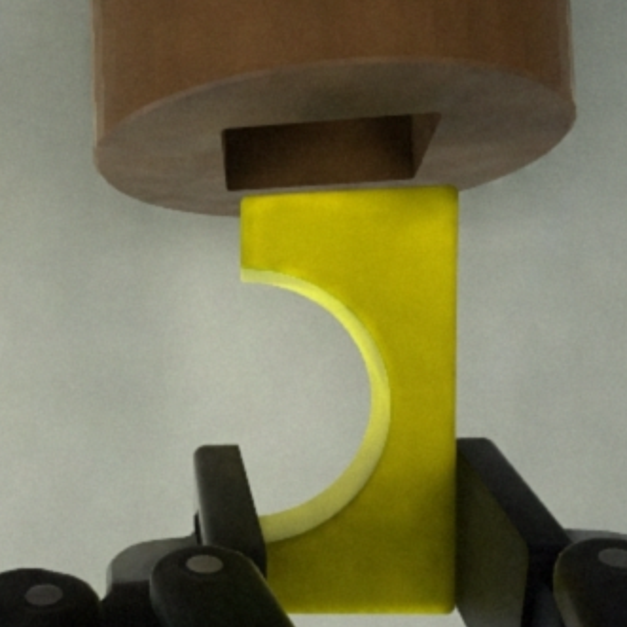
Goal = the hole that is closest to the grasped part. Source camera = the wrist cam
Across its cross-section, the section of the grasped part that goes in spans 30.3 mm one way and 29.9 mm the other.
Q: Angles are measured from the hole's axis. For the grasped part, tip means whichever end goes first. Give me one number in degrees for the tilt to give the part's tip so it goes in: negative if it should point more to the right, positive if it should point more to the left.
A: +2°
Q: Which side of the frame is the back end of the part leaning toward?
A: Left
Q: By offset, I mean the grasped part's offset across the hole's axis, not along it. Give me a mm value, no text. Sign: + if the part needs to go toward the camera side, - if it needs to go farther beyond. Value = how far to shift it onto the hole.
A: -13
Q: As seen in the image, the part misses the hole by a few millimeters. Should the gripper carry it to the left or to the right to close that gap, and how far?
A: To the left, 2 mm
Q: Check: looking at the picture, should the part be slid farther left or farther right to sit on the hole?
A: Farther left
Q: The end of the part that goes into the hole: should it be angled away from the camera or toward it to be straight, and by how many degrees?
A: Away from the camera, 8°
